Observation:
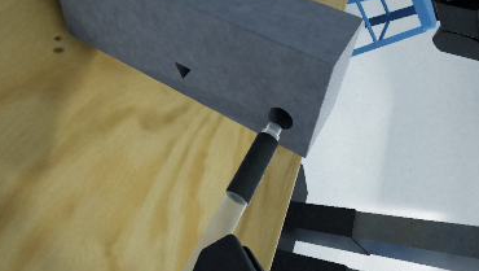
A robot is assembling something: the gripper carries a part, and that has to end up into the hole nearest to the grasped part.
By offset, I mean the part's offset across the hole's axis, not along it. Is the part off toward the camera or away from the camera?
away from the camera

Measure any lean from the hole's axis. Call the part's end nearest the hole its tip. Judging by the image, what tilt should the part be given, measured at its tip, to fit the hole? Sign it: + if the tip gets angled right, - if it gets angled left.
5.6°

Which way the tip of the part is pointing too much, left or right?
It points too much to the left.

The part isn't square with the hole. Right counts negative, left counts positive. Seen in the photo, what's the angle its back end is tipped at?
-5.6°

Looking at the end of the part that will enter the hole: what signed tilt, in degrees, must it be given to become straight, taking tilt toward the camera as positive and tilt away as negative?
-9.9°

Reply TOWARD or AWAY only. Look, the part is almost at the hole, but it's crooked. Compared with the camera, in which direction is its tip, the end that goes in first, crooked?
TOWARD
